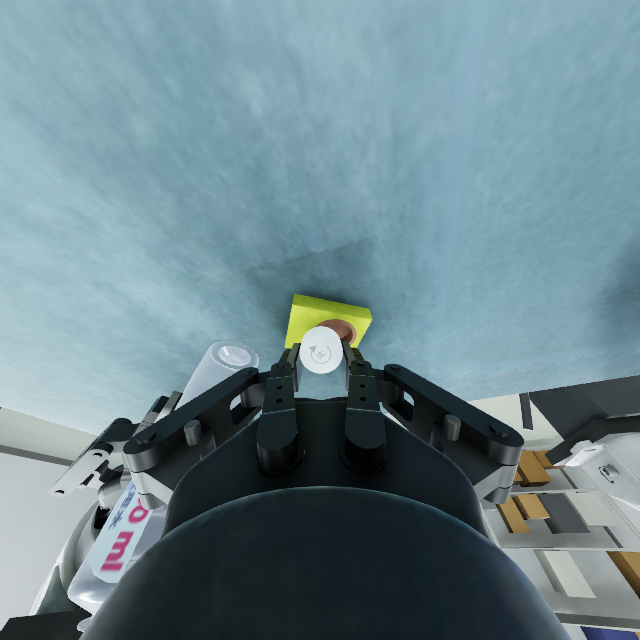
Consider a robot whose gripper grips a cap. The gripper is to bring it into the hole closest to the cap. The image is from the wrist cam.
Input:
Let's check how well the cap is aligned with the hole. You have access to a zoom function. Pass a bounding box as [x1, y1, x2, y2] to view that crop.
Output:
[260, 270, 380, 390]
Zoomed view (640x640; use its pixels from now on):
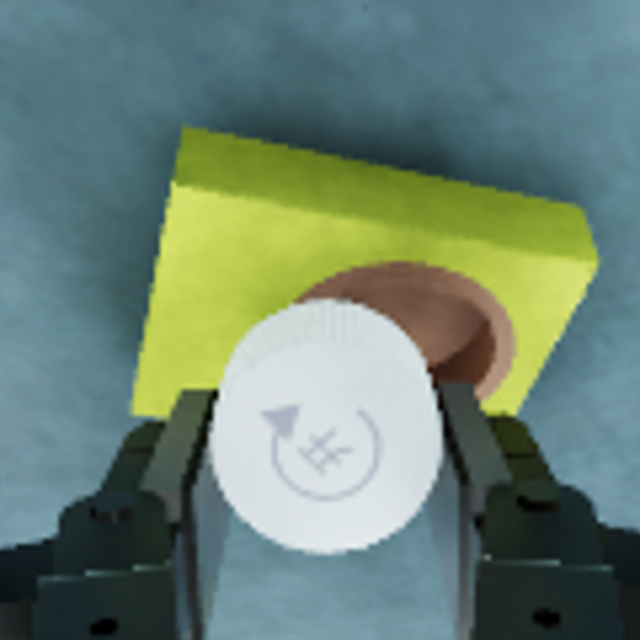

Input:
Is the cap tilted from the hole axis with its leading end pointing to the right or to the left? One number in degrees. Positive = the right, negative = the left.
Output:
-1

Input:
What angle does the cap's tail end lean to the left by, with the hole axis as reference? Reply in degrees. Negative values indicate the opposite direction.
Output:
-1

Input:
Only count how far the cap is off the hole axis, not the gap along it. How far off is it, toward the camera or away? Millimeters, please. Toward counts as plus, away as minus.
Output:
+2 mm

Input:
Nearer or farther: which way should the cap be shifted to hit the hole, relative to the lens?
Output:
Farther

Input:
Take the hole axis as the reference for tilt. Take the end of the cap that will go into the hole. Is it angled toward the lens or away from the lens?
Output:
Away from the lens

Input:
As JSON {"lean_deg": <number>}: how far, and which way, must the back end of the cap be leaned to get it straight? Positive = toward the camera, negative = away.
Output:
{"lean_deg": -28}

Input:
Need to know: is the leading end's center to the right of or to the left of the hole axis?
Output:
Left

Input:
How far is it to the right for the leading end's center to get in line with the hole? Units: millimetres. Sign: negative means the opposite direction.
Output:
11
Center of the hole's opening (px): [393, 353]
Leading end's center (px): [326, 400]
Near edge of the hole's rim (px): [393, 277]
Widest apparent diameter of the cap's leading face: 210 px
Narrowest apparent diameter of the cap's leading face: 197 px
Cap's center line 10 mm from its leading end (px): [326, 425]
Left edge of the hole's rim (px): [292, 356]
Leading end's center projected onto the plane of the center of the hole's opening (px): [326, 346]
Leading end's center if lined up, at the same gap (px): [397, 408]
